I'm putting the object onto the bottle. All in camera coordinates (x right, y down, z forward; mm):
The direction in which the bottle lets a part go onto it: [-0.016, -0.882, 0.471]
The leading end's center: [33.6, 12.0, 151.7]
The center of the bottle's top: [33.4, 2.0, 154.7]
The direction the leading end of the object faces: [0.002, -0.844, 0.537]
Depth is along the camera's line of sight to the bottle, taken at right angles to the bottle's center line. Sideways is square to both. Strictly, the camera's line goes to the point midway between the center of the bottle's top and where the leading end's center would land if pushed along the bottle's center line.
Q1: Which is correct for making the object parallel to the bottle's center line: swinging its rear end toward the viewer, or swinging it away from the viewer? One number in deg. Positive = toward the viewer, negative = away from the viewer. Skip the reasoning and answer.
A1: -4.5
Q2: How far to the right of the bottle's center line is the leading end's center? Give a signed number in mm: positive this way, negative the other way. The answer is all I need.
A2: -0.5
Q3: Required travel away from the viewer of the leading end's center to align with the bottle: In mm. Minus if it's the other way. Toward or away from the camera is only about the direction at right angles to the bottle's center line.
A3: -2.0
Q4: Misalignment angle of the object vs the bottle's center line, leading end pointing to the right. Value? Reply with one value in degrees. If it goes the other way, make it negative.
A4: 0.0
